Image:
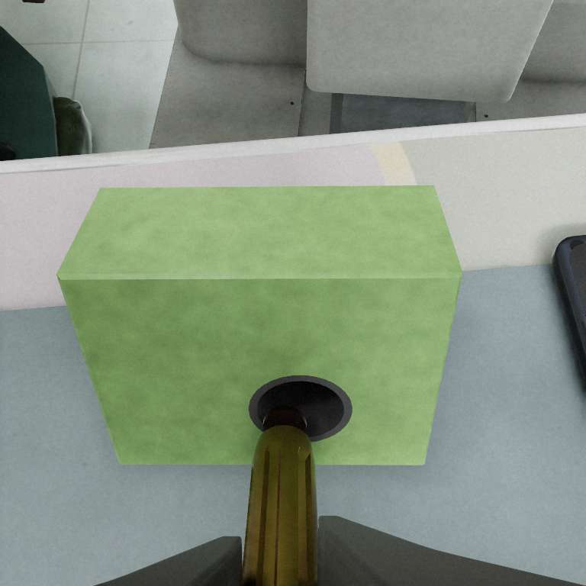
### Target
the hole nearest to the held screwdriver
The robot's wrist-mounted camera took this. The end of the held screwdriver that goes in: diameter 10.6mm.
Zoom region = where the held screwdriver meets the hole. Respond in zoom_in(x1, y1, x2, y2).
zoom_in(70, 256, 400, 586)
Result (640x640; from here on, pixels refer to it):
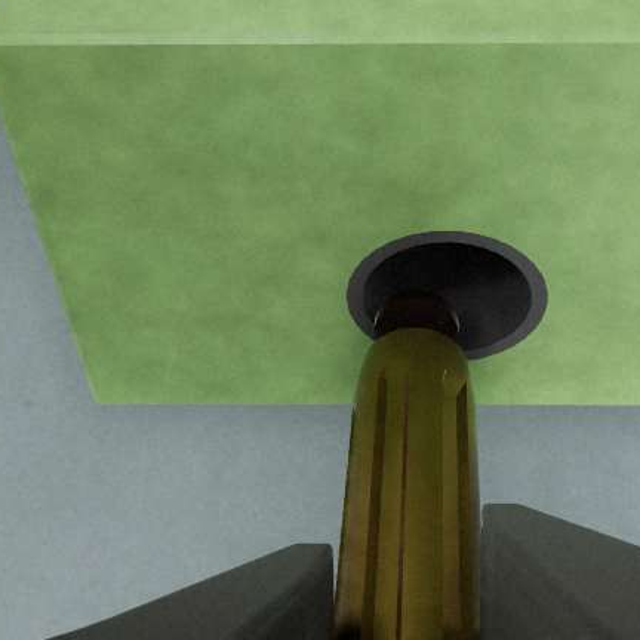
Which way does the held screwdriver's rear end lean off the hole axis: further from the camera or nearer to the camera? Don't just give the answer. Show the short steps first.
If it were straight, the held screwdriver would be seen about 51° from end-on
It's seen about 37° from end-on
Its rear end leans 51 - 37 = 14° nearer to the camera, so its leading end points further from the camera
Final answer: nearer
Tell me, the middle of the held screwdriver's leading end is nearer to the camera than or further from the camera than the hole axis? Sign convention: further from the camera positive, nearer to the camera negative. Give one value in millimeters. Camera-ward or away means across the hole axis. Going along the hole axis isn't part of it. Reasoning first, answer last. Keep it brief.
Leading end at [416, 322], hole at [446, 299]
Gap along the axis ≈ 1.4 mm
Pushed straight in, it lands at [416, 311]
Its miss has a component of 12.4 px further from the camera
Scale that way ≈ 6.79 px/mm
Offset = 12.4 / 6.79 = 1.8 mm
Final answer: +1.8
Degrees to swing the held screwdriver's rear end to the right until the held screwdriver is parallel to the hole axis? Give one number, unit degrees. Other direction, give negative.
0
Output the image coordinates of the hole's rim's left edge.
[362, 298]
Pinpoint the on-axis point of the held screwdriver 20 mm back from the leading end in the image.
[412, 477]
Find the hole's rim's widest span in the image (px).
170 px
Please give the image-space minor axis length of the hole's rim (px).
110 px
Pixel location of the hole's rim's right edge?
[531, 301]
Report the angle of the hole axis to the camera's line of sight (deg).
50 degrees
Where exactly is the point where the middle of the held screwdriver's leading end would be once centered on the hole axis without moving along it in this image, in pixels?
[446, 311]
